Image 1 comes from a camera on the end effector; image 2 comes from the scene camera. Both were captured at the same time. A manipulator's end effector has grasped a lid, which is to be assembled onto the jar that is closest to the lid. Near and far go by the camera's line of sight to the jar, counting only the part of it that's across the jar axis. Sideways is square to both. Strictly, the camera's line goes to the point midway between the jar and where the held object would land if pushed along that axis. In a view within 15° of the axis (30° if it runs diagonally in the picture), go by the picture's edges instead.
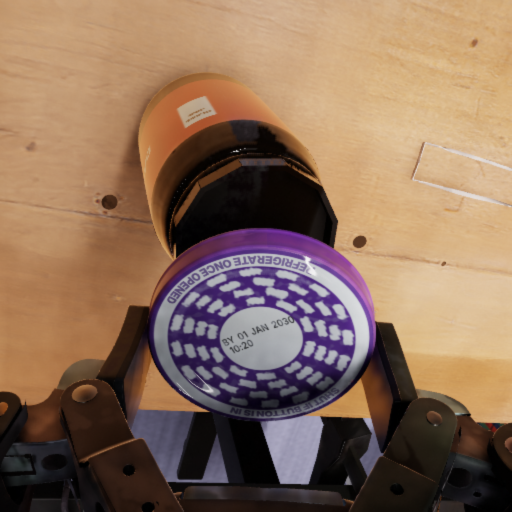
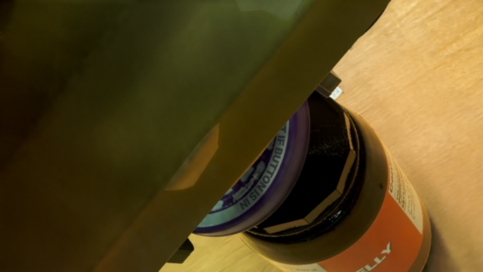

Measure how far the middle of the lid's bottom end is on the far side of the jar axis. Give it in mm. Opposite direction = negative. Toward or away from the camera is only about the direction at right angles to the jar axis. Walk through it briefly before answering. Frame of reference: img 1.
Img 1: leading end at [261, 324], jar at [258, 243]
Img 2: leading end at [219, 134], jar at [273, 150]
Let g be the gap along the axis, d the offset away from img 1's camera, and s the offset to the right in img 1
s ≈ -10.0 mm
In img 1 it looks 21.9 mm out along the axis: 0.52 g + 0.86 d + 0.04 s = 21.9
In img 2 it looks 16.4 mm out along the axis: 0.51 g - 0.8 d + 0.32 s = 16.4
Solving: g = 40.6 mm, d = 1.4 mm
Answer: 1.4
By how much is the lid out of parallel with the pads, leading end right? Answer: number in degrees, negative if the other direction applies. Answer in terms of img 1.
0
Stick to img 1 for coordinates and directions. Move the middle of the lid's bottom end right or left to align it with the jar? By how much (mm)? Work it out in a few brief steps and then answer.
Leading end at [261, 324], jar at [258, 243]
Gap along the axis ≈ 40.8 mm
Pushed straight on, it lands at [234, 258]
Its miss has a component of 27.8 px left
Scale that way ≈ 2.78 px/mm
Offset = 27.8 / 2.78 = 10.0 mm
Answer: Right, 10.0 mm
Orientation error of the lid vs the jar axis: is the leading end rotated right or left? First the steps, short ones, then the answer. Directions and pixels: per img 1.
Leading end at [261, 324]
10 mm back along its center line: [261, 346]
If it were straight, that would be at [269, 344]
The difference has a component of 8.6 px left
At about 3.5 px/mm, that's 8.6 / 3.5 = 2.5 mm
Its rear end leans asin(2.5 / 10) = 14° that way, so its leading end points right
Answer: Right
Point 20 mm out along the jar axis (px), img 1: [272, 271]
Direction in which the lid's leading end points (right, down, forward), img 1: [0.02, -0.54, 0.84]
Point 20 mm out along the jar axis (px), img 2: [252, 130]
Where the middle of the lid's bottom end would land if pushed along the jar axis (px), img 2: [265, 175]
